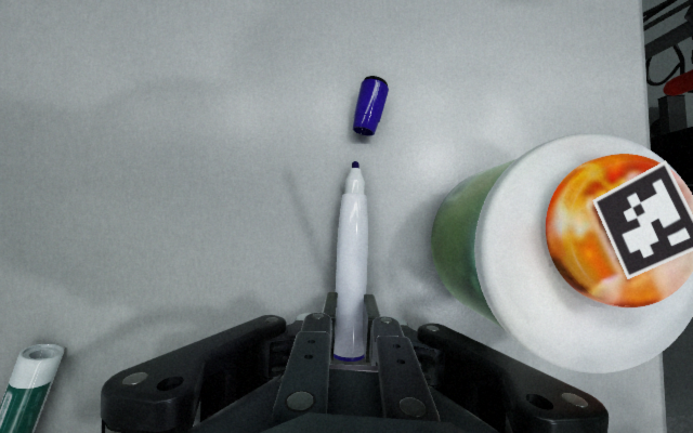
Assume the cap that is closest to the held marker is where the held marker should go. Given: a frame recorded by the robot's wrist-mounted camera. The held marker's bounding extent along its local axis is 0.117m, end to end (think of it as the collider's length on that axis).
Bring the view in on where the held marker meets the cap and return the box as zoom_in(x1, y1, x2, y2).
zoom_in(300, 110, 430, 240)
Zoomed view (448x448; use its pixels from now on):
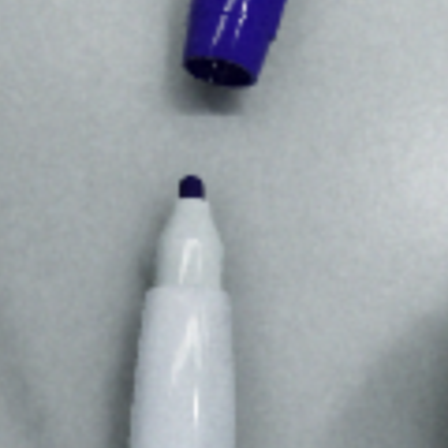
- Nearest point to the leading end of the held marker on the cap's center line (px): (193, 174)
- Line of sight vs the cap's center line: 70 degrees
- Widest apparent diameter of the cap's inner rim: 68 px
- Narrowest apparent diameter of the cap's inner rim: 25 px
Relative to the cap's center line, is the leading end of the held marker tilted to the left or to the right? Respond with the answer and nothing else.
Left
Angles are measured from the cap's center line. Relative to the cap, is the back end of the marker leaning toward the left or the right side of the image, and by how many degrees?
Toward the right side, 12 degrees
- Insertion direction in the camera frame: [0.25, -0.97, 0.05]
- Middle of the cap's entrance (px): (219, 72)
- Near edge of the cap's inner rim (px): (222, 60)
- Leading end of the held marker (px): (191, 177)
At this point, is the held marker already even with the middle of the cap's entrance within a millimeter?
No
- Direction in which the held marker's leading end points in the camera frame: [0.04, -0.99, 0.13]
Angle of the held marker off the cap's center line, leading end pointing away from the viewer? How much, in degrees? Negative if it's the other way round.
5
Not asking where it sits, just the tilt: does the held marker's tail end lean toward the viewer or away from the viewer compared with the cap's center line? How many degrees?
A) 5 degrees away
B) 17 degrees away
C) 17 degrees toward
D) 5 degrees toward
D
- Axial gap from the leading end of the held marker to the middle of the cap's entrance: 19.5 mm
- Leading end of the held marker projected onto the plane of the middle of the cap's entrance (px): (216, 76)
